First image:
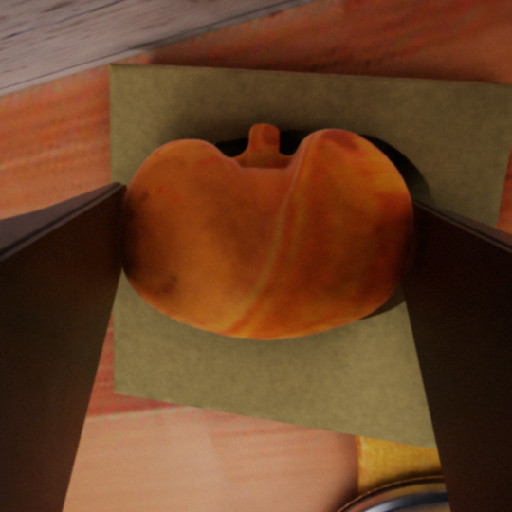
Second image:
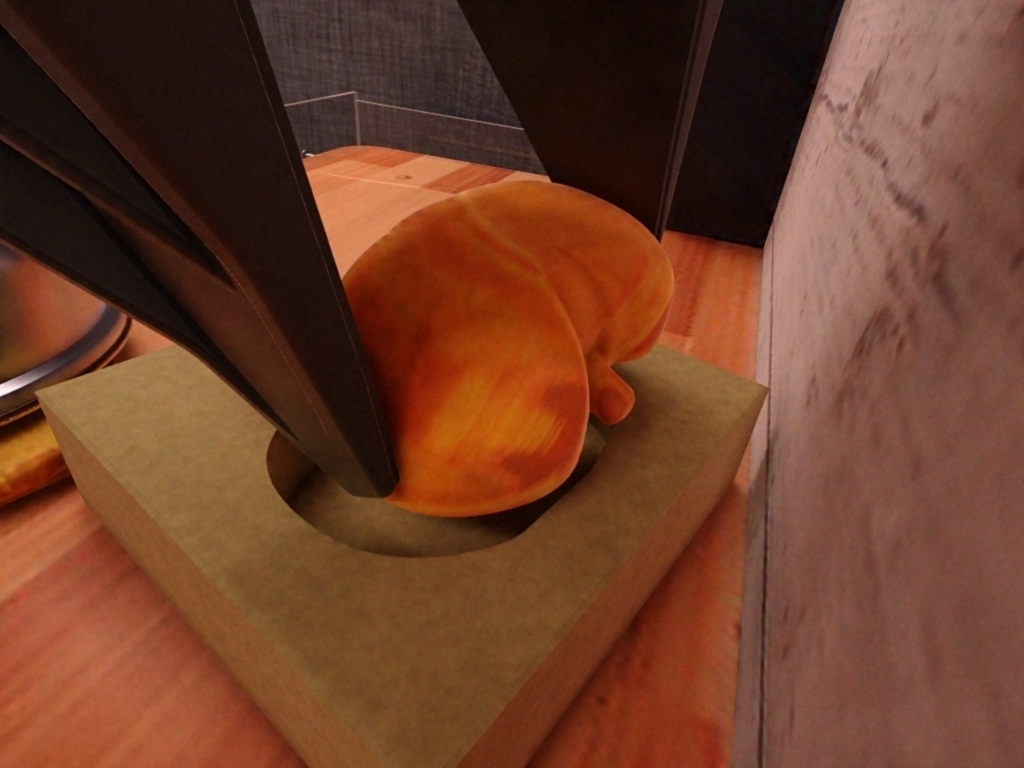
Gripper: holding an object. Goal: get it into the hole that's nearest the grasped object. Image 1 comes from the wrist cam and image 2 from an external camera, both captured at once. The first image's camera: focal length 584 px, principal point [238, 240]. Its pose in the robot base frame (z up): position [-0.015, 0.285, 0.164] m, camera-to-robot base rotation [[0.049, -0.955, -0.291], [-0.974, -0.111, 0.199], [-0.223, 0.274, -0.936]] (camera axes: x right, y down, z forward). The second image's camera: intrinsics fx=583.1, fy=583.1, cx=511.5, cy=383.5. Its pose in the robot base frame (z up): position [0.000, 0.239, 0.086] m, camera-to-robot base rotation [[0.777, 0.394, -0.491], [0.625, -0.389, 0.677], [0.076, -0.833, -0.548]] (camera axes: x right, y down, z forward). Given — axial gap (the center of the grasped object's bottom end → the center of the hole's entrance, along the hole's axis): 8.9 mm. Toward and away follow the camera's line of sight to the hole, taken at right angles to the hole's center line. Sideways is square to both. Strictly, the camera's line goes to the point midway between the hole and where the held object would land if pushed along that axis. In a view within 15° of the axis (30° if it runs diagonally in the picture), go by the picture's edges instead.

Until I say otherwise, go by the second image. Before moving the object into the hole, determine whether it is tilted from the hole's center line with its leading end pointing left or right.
right
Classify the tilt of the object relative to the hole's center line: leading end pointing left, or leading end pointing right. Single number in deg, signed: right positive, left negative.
5
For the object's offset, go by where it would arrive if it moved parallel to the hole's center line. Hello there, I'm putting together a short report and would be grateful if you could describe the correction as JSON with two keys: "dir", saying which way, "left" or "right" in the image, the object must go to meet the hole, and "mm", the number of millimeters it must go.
{"dir": "left", "mm": 5.9}
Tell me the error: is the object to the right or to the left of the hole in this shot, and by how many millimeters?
To the right, 5.9 millimeters
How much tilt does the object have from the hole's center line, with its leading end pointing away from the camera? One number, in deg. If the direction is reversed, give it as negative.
13
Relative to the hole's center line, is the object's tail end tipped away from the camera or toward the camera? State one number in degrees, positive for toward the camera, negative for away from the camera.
13
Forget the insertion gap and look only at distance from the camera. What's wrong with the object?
Too far from the camera.
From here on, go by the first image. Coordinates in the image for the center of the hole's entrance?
[294, 232]
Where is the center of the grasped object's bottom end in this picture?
[263, 229]
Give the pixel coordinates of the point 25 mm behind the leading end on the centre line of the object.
[270, 256]
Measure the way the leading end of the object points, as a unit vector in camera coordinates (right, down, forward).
[-0.01, -0.23, 0.97]
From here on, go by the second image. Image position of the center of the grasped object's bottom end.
[499, 357]
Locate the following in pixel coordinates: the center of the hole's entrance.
[462, 409]
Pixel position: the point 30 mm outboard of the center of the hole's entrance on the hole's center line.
[468, 241]
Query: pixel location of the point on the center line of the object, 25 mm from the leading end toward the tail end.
[494, 226]
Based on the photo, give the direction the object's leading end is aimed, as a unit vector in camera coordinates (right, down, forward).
[0.02, 0.69, 0.72]
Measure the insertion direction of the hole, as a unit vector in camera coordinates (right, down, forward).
[-0.08, 0.83, 0.55]
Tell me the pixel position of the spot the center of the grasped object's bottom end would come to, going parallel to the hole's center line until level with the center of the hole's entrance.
[496, 400]
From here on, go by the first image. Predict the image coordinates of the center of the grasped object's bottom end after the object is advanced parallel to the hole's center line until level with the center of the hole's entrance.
[270, 220]
